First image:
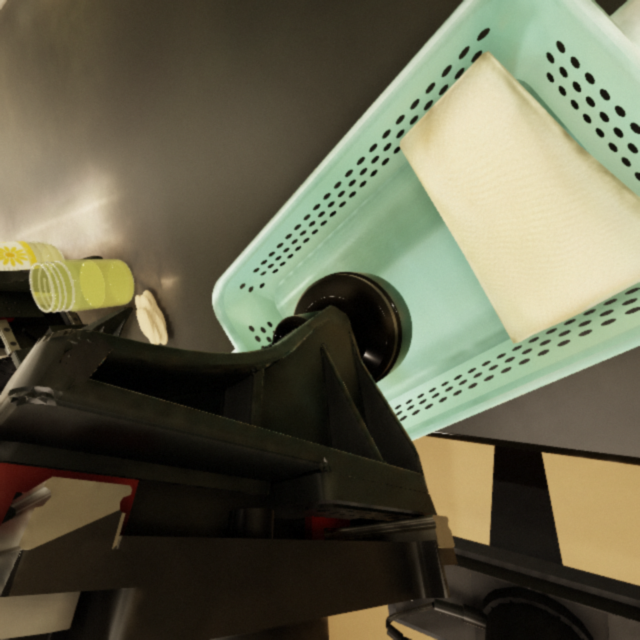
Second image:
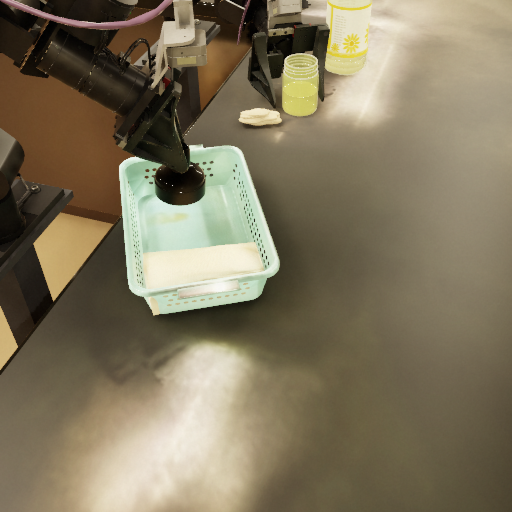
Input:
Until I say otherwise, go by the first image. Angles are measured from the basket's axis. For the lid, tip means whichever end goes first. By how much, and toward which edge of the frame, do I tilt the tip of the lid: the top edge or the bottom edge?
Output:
4° toward the top edge
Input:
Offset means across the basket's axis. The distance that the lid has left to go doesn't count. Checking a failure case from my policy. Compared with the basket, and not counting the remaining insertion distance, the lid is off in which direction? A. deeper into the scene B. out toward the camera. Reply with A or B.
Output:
A
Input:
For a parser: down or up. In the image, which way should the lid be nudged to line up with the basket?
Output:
up
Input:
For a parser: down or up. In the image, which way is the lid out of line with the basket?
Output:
down
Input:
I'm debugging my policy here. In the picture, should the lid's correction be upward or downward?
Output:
Upward
